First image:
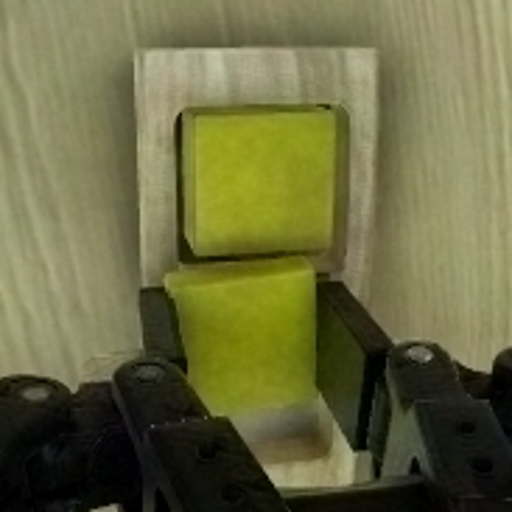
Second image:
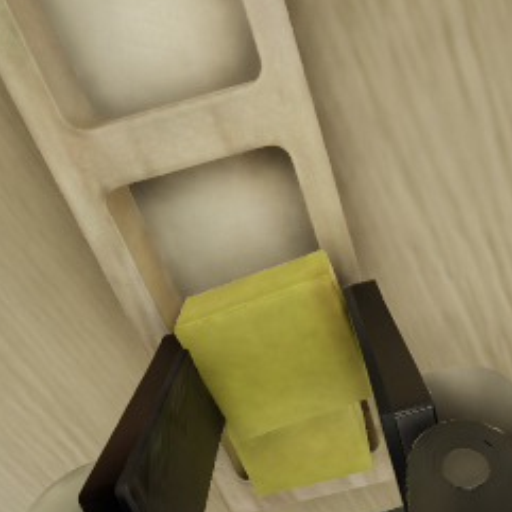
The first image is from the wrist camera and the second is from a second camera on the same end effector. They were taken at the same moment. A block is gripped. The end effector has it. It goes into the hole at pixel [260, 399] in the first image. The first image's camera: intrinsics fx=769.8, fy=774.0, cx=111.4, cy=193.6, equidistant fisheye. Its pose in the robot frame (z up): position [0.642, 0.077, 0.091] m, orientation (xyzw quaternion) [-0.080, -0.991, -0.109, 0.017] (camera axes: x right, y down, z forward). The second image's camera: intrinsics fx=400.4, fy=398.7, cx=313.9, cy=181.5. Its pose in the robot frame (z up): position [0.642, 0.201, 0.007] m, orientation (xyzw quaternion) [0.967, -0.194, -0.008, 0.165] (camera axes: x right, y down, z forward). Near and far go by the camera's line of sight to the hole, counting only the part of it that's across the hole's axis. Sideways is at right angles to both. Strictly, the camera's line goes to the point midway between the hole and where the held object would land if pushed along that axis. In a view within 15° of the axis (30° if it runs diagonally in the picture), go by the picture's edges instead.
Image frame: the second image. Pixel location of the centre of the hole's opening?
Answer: (224, 248)
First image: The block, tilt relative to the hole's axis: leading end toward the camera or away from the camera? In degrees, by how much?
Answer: away, 1 deg
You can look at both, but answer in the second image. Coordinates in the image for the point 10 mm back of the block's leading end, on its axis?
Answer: (280, 363)
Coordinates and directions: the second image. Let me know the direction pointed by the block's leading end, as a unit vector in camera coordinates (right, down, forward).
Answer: [-0.07, -0.32, 0.94]
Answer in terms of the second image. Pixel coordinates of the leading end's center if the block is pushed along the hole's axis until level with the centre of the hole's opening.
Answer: (281, 317)
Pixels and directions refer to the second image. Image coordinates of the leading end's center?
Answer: (281, 329)
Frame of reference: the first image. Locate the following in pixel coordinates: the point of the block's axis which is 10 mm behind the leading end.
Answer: (247, 346)
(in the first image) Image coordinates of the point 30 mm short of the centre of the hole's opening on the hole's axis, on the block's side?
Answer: (292, 464)
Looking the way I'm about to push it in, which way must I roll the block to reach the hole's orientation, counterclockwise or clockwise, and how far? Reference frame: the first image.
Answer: Clockwise, 5°.
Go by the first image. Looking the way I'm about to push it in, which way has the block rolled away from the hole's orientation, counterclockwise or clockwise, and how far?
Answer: Counterclockwise, 5°.
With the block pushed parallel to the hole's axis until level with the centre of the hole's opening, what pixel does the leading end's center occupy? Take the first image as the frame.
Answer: (234, 322)
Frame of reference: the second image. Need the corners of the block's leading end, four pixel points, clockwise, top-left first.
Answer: (183, 297), (324, 246), (369, 358), (243, 401)
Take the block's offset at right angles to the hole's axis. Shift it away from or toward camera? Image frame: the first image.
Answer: Away
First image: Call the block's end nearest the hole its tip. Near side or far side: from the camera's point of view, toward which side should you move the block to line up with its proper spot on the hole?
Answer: Far side
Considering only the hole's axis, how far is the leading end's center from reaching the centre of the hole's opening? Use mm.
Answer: 4.2 mm
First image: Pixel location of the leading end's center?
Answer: (238, 329)
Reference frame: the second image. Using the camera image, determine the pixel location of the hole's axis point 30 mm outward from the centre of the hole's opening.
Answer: (189, 347)
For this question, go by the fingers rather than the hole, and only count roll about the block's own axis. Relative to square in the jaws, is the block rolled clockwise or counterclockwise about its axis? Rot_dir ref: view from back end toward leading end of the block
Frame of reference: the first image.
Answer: counterclockwise
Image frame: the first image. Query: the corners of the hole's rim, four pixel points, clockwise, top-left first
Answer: (178, 330), (343, 318), (331, 458), (178, 473)
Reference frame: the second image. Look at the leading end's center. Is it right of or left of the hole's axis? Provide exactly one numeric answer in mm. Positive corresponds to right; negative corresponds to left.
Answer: 15.1
